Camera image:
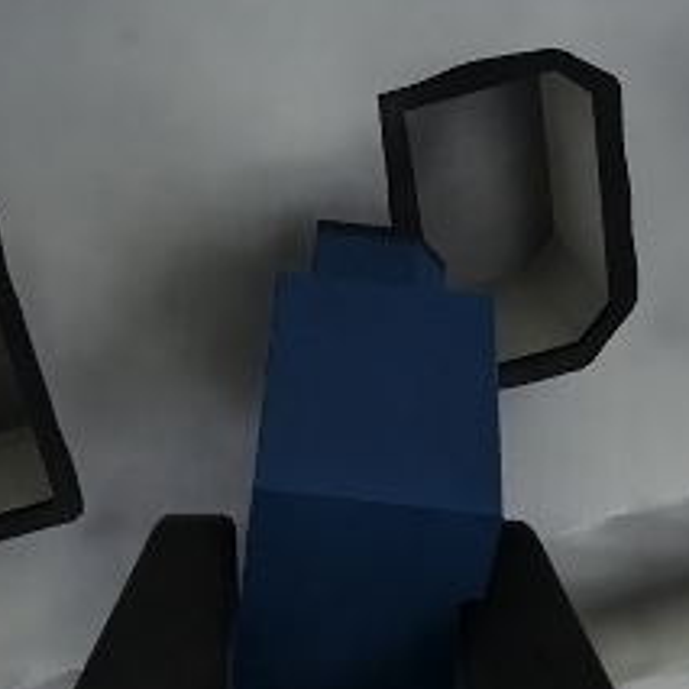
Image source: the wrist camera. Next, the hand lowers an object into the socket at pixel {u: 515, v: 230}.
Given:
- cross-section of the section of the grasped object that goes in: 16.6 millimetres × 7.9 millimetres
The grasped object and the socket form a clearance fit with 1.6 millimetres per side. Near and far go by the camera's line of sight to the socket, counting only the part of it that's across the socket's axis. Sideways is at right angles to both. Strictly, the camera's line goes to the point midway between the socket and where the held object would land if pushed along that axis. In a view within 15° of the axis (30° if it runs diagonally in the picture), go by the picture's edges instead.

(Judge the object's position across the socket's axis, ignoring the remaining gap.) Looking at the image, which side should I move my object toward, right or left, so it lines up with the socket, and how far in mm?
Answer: Right, 11 mm
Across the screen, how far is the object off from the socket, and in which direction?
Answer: 11 mm to the left
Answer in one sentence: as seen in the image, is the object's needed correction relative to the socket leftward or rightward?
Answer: Its needed correction is rightward.
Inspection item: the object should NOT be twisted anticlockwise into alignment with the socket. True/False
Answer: False
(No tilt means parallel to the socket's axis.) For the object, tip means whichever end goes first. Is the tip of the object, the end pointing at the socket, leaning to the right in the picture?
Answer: Yes
